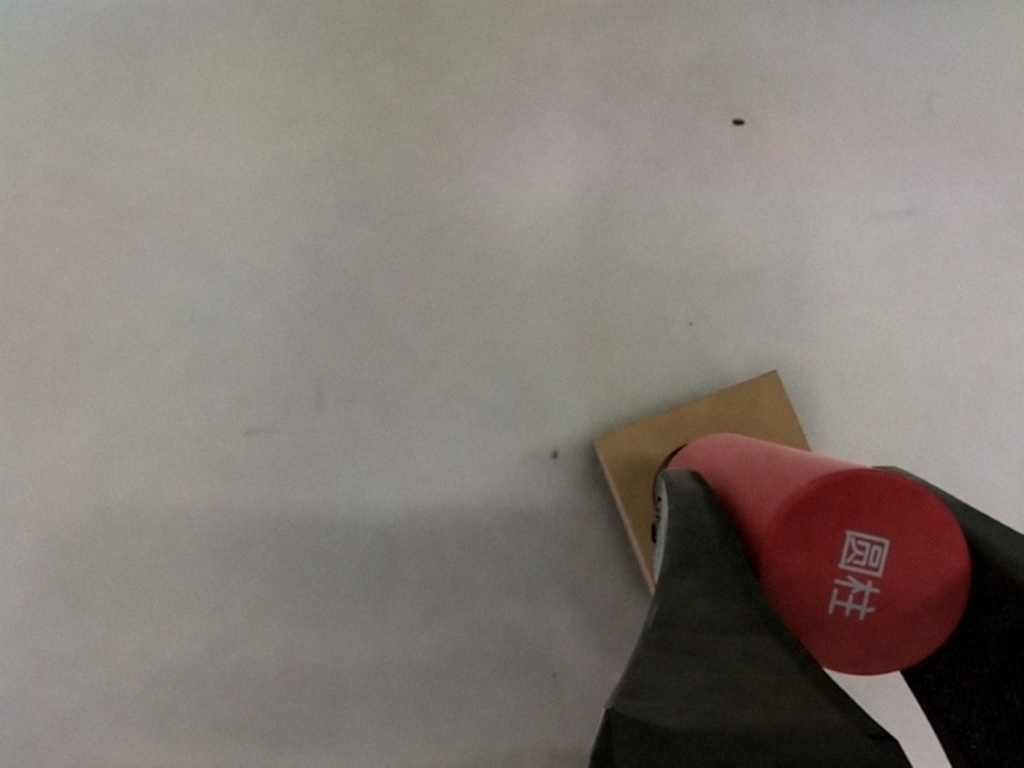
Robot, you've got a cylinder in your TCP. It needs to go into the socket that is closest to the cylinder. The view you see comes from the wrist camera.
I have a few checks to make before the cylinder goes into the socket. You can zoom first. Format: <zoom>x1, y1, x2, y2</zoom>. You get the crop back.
<zoom>550, 340, 950, 740</zoom>
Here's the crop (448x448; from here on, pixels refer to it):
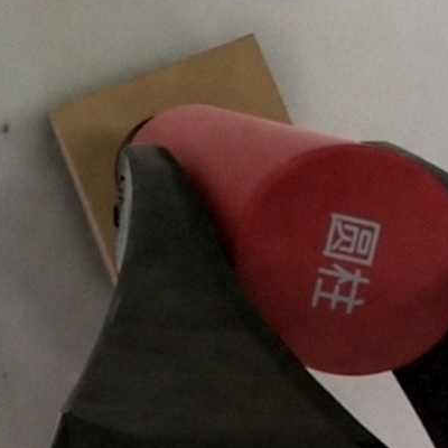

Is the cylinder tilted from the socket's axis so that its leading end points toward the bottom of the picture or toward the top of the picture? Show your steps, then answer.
Leading end at (194, 174)
50 mm back along its center line: (304, 242)
If it were straight, that would be at (279, 199)
The difference has a component of 43.3 px toward the bottom of the picture
At about 7.53 px/mm, that's 43.3 / 7.53 = 5.8 mm
Its back end leans asin(5.8 / 50) = 7° that way, so its leading end points toward the top of the picture
Final answer: Up

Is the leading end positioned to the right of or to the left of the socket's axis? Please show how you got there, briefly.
Leading end at (194, 174), socket at (178, 173)
Gap along the axis ≈ 27.9 mm
Pushed straight in, it lands at (168, 166)
Its miss has a component of 10.1 px to the left
Scale that way ≈ 4.25 px/mm
Offset = 10.1 / 4.25 = 2.4 mm
Final answer: Left

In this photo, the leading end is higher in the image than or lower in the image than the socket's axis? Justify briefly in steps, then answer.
Leading end at (194, 174), socket at (178, 173)
Gap along the axis ≈ 27.9 mm
Pushed straight in, it lands at (168, 166)
Its miss has a component of 7.3 px toward the top of the picture
Scale that way ≈ 4.21 px/mm
Offset = 7.3 / 4.21 = 1.7 mm
Final answer: Higher

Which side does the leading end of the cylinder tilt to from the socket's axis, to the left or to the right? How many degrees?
Left, 4°

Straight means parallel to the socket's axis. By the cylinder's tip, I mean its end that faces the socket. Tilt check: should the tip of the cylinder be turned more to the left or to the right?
right

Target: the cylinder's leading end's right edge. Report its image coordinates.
(266, 173)
